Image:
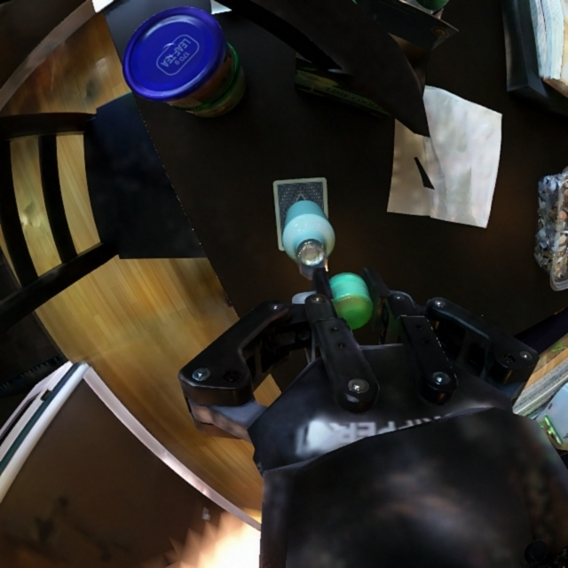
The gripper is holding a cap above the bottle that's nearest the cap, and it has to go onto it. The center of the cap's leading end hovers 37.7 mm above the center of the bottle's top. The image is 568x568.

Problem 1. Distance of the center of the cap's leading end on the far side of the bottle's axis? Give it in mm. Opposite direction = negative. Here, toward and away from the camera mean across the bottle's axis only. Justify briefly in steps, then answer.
Leading end at (345, 291), bottle at (313, 266)
Gap along the axis ≈ 37.7 mm
Pushed straight on, it lands at (336, 267)
Its miss has a component of 7.0 px farther from the camera
Scale that way ≈ 1.35 px/mm
Offset = 7.0 / 1.35 = 5.2 mm
Answer: 5.2

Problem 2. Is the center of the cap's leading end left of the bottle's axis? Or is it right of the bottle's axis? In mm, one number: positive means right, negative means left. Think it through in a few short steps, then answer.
Leading end at (345, 291), bottle at (313, 266)
Gap along the axis ≈ 37.7 mm
Pushed straight on, it lands at (336, 267)
Its miss has a component of 22.3 px right
Scale that way ≈ 1.45 px/mm
Offset = 22.3 / 1.45 = 15.4 mm
Answer: 15.4

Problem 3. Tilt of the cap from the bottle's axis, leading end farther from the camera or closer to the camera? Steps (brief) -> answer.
Leading end at (345, 291)
20 mm back along its center line: (350, 313)
If it were straight, that would be at (350, 308)
The difference has a component of 4.3 px farther from the camera
At about 1.65 px/mm, that's 4.3 / 1.65 = 2.6 mm
Its rear end leans asin(2.6 / 20) = 7° that way, so its leading end points closer to the camera
Answer: Closer

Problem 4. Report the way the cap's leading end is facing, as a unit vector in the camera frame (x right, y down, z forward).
[0.02, -0.53, 0.85]
